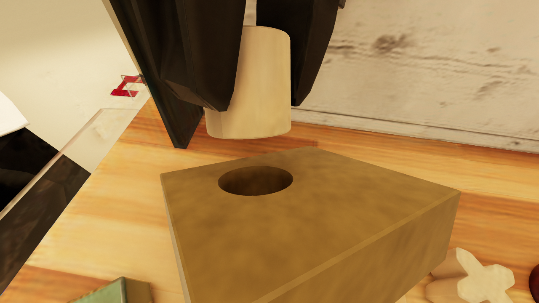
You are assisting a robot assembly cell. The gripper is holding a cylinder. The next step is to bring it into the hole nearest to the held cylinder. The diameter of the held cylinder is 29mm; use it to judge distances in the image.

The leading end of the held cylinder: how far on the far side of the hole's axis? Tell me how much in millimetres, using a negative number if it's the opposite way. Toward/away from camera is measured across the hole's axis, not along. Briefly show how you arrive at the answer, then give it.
Leading end at (249, 131), hole at (255, 178)
Gap along the axis ≈ 20.9 mm
Pushed straight in, it lands at (252, 185)
Its miss has a component of 7.2 px closer to the camera
Scale that way ≈ 1.02 px/mm
Offset = 7.2 / 1.02 = 7.1 mm
=> -7.1
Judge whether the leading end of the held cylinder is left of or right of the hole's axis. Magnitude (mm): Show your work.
Leading end at (249, 131), hole at (255, 178)
Gap along the axis ≈ 20.9 mm
Pushed straight in, it lands at (252, 185)
Its miss has a component of 3.5 px left
Scale that way ≈ 2.53 px/mm
Offset = 3.5 / 2.53 = 1.4 mm
=> 1.4 mm left
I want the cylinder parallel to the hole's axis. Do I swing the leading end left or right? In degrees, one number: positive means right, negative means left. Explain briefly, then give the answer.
Leading end at (249, 131)
20 mm back along its center line: (246, 71)
If it were straight, that would be at (246, 71)
The difference has a component of 0.6 px left
At about 3.05 px/mm, that's 0.6 / 3.05 = 0.2 mm
Its back end leans asin(0.2 / 20) = 1° that way, so its leading end points right
=> -1
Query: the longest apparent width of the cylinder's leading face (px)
84
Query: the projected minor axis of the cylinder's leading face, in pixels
14
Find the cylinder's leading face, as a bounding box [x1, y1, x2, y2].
[207, 125, 290, 140]
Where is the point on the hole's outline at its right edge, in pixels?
(292, 176)
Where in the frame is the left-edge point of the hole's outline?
(218, 180)
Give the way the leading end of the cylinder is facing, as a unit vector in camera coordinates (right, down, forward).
[0.04, 0.96, 0.26]
